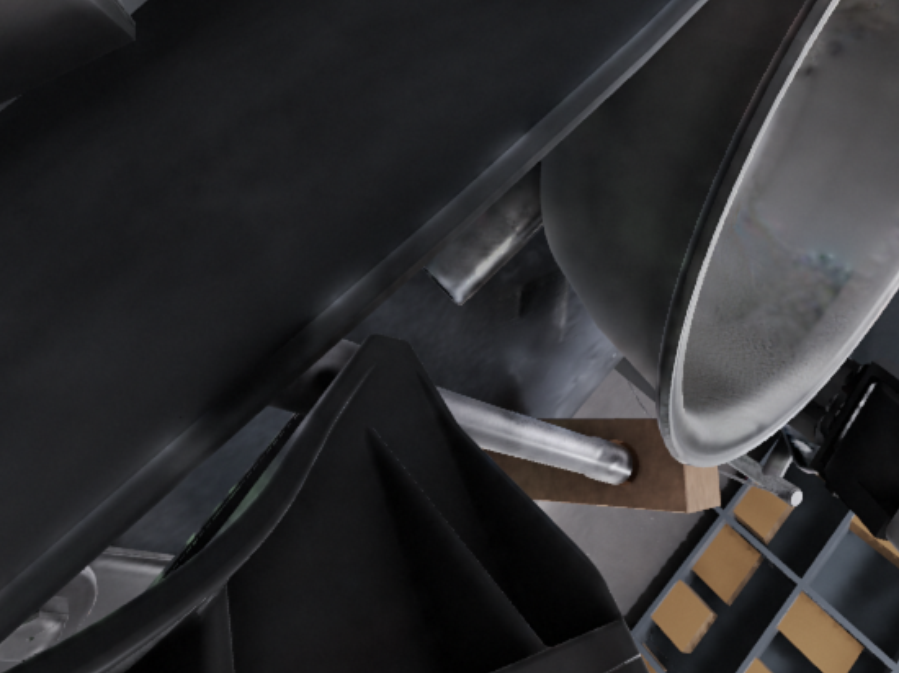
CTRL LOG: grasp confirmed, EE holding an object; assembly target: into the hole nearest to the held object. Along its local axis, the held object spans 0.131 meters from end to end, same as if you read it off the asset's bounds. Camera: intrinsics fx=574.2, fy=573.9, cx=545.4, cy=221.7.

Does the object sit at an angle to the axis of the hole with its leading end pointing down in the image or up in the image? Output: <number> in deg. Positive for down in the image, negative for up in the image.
11
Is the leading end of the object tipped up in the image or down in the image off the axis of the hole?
Down
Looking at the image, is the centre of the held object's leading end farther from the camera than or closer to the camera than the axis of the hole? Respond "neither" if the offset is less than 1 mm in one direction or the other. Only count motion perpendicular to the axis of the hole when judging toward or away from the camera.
neither
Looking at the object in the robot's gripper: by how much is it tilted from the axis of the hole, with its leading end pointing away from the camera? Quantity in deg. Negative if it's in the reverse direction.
-7
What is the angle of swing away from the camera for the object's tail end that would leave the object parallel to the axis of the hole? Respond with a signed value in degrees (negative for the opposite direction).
-7
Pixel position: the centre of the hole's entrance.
(618, 461)
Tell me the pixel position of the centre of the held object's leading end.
(615, 463)
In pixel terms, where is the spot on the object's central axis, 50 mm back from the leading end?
(518, 433)
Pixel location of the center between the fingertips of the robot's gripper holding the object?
(359, 365)
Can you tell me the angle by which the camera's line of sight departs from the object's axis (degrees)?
36°
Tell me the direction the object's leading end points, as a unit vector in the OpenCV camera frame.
[0.65, 0.44, 0.62]
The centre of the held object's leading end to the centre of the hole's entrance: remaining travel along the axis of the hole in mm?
3.0 mm
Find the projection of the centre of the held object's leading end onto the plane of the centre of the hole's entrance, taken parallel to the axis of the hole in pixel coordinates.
(619, 462)
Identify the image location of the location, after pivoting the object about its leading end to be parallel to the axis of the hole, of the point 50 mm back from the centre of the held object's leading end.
(533, 466)
